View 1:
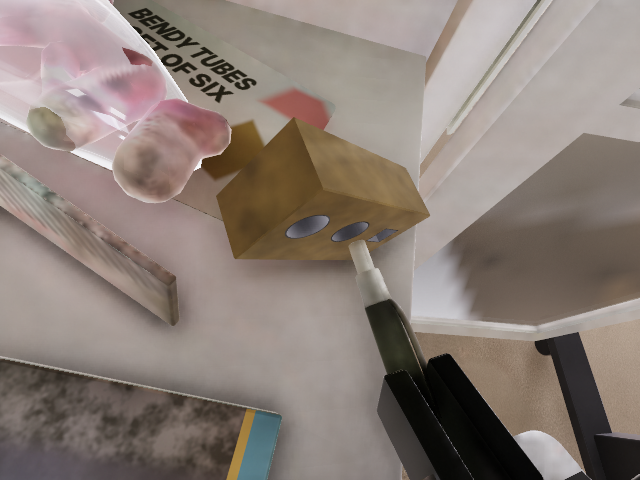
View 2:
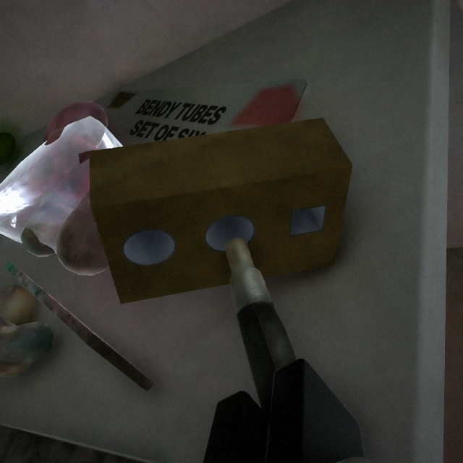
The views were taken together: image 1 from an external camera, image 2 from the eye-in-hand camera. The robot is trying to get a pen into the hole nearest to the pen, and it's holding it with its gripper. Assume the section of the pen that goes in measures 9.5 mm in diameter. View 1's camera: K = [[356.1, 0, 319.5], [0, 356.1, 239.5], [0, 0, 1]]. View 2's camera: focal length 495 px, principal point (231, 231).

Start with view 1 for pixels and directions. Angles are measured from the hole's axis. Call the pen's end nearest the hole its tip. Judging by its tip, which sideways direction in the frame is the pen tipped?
Right
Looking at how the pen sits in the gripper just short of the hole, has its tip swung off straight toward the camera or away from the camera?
Its tip has swung 3.2° toward the camera.
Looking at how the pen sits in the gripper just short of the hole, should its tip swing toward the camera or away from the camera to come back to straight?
Its tip should swing 3.2° away from the camera.
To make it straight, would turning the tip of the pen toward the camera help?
No
